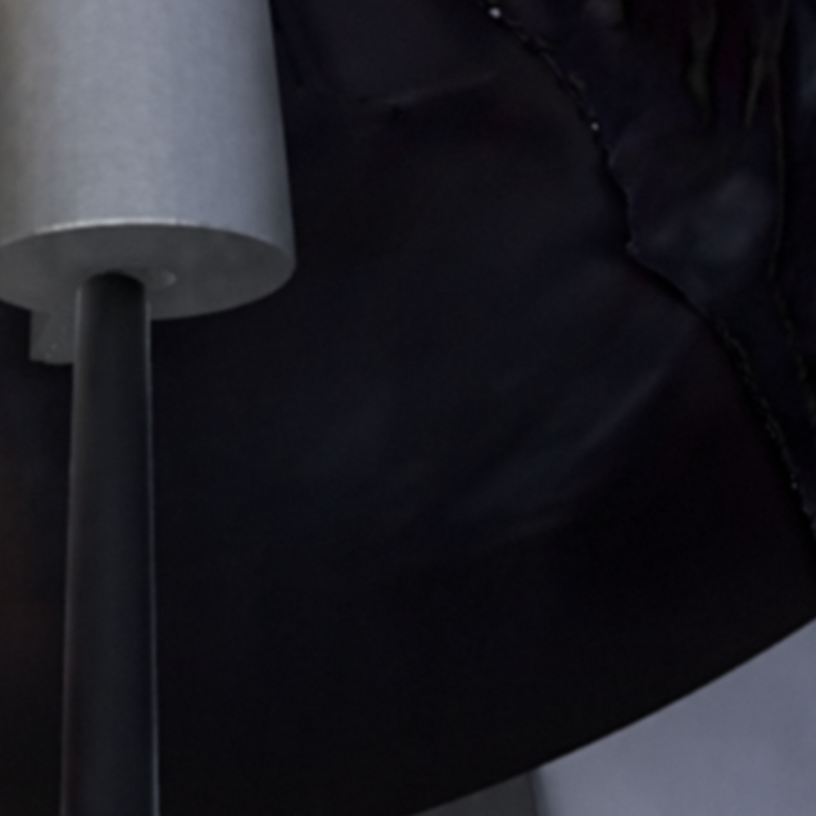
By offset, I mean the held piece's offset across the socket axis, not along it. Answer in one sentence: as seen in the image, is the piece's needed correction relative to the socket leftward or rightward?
Its needed correction is rightward.
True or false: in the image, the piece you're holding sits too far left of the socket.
True
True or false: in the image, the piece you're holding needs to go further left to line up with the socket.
False
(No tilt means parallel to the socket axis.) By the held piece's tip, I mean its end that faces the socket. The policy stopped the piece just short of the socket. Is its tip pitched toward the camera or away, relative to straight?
Its tip is pitched away from the camera.
